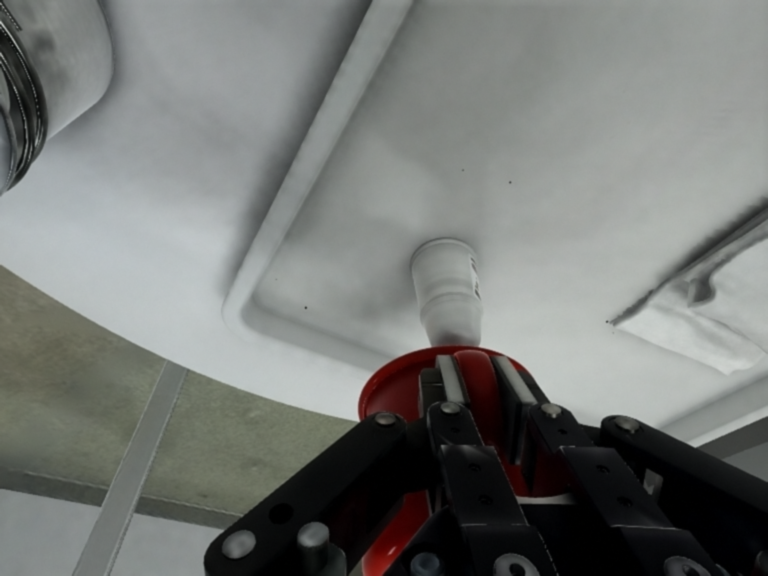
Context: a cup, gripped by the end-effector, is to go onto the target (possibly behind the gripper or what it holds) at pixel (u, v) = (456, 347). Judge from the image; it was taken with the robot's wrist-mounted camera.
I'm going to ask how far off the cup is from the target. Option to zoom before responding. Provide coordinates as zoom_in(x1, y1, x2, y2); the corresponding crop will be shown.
zoom_in(340, 260, 610, 530)
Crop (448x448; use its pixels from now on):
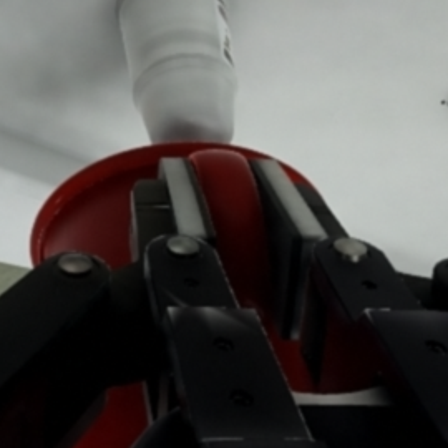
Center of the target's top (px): [193, 145]
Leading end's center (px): [178, 242]
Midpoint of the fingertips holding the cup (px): [213, 200]
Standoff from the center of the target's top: 3.2 cm
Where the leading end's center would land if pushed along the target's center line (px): [168, 158]

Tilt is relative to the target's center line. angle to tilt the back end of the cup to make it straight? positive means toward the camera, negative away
-7°

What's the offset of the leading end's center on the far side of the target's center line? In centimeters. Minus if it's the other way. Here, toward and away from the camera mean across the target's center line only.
0.6

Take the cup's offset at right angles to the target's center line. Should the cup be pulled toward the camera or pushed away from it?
pulled

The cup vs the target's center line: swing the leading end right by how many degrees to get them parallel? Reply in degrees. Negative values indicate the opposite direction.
1

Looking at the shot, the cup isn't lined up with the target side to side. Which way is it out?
Left

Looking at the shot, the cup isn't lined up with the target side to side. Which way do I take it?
Right
